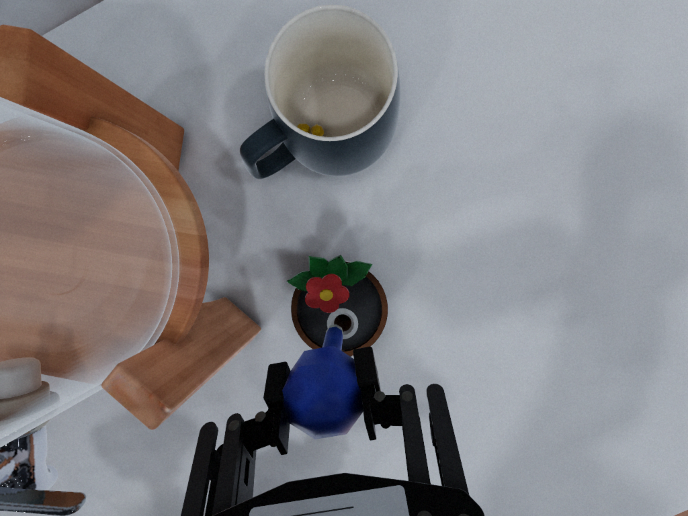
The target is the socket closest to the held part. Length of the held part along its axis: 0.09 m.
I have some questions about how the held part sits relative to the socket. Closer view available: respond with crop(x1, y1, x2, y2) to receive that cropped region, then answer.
crop(290, 260, 390, 360)
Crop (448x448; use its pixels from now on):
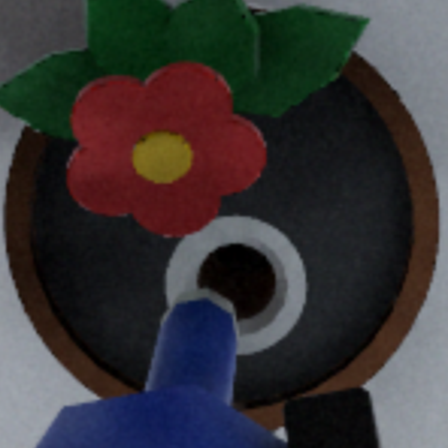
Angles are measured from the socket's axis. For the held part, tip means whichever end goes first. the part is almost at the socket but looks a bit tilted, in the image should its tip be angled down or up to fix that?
its tip should be angled down.
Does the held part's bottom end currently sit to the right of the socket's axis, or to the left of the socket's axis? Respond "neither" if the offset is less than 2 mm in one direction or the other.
left
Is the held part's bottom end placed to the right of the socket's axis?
no
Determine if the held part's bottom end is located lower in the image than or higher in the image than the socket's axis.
higher
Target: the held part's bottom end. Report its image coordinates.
(202, 317)
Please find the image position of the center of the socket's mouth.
(235, 285)
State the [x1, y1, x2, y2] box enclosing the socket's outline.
[187, 237, 284, 333]
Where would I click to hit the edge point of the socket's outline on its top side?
(235, 237)
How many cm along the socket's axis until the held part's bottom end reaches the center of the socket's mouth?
Unclear from nearly end-on: probably 1.90 to 4.50 cm. A look from the side would settle it.
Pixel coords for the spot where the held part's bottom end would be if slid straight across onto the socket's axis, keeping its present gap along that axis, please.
(228, 323)
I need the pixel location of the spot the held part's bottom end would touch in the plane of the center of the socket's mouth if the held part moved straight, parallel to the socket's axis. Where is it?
(212, 279)
